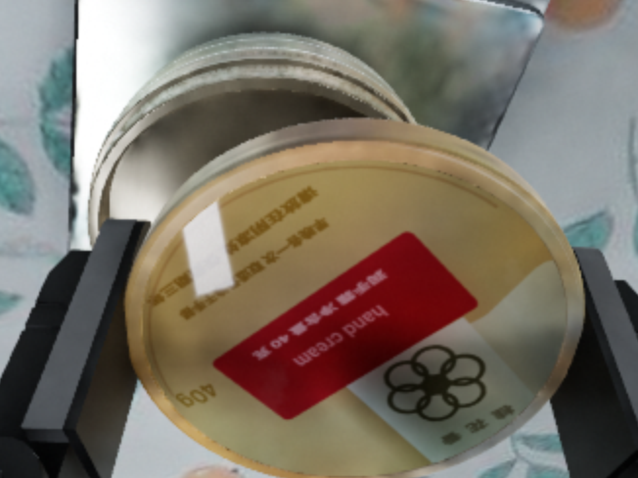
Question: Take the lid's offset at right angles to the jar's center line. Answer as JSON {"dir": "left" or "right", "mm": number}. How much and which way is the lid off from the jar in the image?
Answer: {"dir": "right", "mm": 15}
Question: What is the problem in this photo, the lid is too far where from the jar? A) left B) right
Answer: B
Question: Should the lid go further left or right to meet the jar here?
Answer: left
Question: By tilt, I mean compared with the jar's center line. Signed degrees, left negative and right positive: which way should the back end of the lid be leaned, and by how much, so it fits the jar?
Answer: +5°
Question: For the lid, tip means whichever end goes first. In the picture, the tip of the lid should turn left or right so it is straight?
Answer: left
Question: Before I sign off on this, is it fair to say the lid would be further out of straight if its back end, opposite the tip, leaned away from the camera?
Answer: No
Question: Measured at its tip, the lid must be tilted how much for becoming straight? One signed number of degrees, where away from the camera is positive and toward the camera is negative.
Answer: -4°
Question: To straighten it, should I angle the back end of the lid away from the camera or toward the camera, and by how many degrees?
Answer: Away from the camera, 4 degrees
